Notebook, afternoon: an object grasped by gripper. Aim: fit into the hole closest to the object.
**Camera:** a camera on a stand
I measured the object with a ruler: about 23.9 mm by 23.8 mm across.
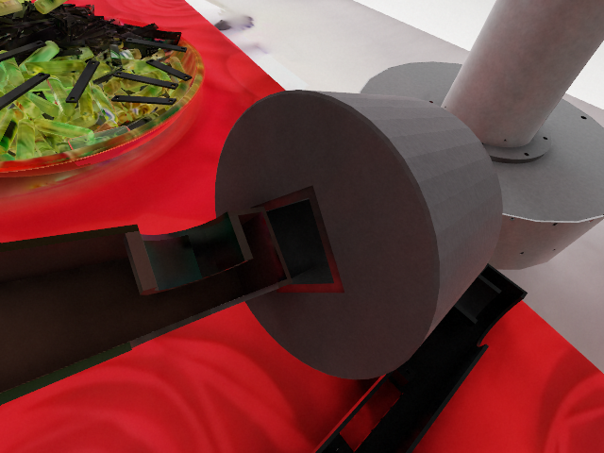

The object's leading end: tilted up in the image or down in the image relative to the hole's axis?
down
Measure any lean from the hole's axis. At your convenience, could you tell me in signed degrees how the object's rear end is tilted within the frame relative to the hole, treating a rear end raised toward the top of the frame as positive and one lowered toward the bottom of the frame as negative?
+4.8°
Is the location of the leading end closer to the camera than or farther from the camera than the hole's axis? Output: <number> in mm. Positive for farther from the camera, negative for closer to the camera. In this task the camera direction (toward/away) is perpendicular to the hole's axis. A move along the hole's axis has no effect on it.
10.5
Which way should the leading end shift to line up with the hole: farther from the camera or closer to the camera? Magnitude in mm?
closer, 10.5 mm
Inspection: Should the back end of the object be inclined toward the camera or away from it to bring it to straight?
The back end should be inclined 5.3° away from the camera.
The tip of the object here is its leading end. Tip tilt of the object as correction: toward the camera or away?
As correction, the tip should be tilted 5.3° toward the camera.
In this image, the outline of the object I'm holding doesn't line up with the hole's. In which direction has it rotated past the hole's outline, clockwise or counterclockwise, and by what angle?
Counterclockwise, 11.3°.
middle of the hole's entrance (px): (292, 245)
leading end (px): (255, 255)
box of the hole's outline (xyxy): [257, 197, 334, 284]
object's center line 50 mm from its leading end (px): (61, 311)
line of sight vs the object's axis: 51.9°
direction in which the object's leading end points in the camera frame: [0.66, -0.15, 0.74]
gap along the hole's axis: 7.1 mm
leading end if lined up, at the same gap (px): (275, 252)
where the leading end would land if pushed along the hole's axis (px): (271, 248)
